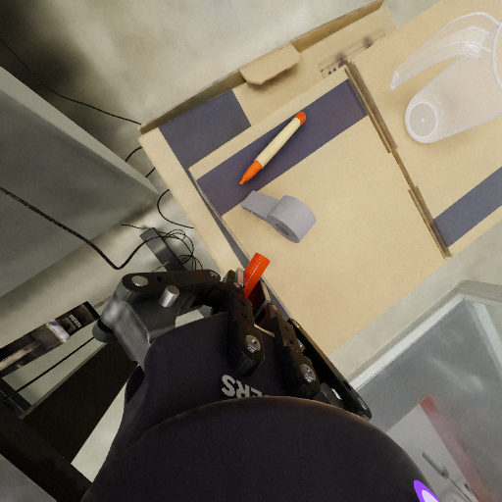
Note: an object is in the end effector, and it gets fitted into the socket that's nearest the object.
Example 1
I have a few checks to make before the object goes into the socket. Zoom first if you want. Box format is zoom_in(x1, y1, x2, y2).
zoom_in(220, 220, 320, 320)
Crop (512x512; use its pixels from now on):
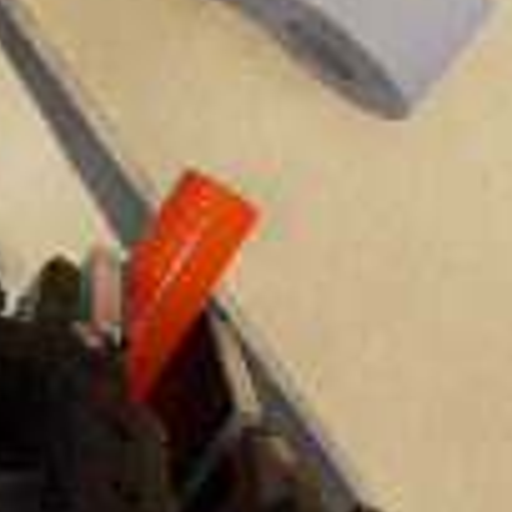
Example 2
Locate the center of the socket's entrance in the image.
(320, 51)
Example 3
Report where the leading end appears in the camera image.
(222, 189)
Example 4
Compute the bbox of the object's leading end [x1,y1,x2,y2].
[185, 166, 260, 213]
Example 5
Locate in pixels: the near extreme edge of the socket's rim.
(328, 41)
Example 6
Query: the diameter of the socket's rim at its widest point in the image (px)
94
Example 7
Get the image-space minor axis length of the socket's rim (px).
24
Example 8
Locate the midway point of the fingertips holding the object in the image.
(136, 323)
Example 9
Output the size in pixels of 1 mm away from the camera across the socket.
1.3
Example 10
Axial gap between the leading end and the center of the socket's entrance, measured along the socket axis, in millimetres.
33 mm
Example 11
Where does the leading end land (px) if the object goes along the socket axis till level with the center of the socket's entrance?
(334, 59)
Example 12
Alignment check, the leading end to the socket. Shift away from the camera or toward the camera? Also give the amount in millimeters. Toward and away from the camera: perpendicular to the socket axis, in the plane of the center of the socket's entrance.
Unclear from this view: probably between 11 mm toward and 5 mm away. I'd look again from closer, or from another side.
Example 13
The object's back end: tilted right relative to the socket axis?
yes
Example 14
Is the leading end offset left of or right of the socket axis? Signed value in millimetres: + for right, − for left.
3
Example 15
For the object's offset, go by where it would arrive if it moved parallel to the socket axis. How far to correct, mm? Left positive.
3 mm
